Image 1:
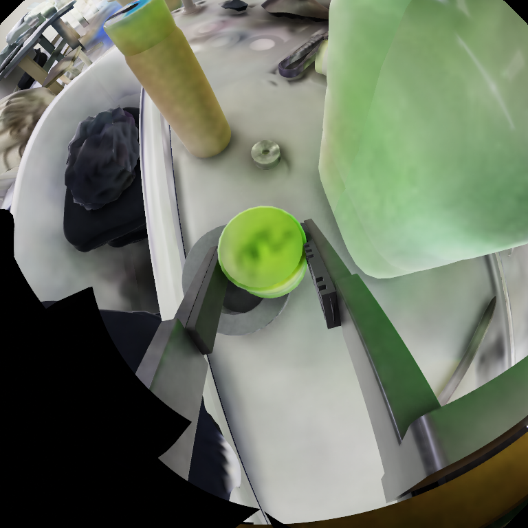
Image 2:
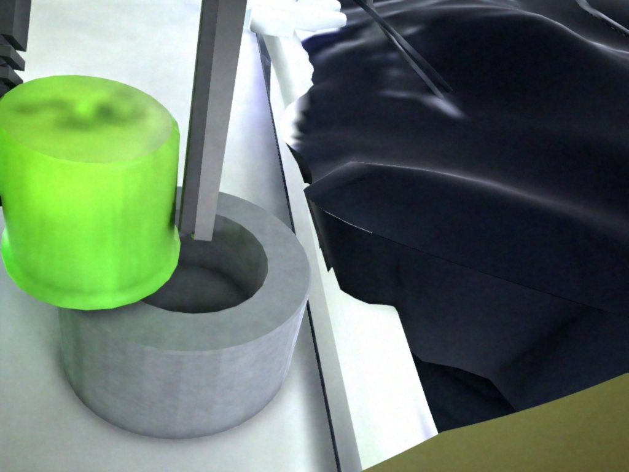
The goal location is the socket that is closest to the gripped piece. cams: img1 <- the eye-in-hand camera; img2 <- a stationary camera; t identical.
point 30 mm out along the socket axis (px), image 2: (201, 147)
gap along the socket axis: 3.5 mm
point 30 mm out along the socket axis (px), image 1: (213, 272)
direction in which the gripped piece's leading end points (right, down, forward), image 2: [-0.25, 0.73, 0.64]

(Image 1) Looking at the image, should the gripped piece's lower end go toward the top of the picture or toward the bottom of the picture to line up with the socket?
down

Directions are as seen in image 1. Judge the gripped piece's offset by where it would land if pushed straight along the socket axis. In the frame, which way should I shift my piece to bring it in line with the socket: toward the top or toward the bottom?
bottom
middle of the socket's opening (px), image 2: (190, 256)
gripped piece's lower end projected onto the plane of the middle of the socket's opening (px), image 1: (270, 261)
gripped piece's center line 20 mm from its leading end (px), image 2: (96, 177)
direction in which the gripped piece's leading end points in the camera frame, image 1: [0.19, 0.19, 0.96]

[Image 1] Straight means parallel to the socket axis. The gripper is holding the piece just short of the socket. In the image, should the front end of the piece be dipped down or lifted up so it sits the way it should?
up

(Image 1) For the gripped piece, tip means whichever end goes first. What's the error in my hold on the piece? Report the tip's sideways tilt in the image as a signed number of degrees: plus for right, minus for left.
3.1°

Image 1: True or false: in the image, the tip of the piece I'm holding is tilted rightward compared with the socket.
True
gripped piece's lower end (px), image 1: (269, 260)
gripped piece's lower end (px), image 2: (94, 248)
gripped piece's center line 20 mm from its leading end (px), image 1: (261, 251)
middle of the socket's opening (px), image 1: (232, 278)
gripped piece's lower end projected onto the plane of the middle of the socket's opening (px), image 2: (95, 260)

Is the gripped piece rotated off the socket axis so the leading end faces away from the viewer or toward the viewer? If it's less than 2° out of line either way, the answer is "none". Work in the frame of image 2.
away

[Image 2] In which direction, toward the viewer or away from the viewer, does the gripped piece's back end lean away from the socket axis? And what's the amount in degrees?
toward, 3.7°
